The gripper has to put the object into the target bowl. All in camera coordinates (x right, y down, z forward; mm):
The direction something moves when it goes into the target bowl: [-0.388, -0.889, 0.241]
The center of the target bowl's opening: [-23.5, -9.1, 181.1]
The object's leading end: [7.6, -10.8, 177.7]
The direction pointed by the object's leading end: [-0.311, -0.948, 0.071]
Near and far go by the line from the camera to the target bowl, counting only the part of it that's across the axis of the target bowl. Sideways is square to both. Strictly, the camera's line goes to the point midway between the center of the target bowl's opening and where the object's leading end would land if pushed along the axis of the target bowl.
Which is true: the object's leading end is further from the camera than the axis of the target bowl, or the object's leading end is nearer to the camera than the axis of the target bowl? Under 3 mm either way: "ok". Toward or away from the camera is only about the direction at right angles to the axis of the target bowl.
ok
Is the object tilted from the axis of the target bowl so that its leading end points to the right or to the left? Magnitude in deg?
right, 5 degrees
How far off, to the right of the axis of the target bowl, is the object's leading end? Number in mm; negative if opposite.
+29.1
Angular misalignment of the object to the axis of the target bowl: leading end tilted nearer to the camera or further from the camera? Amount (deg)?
nearer, 10 degrees
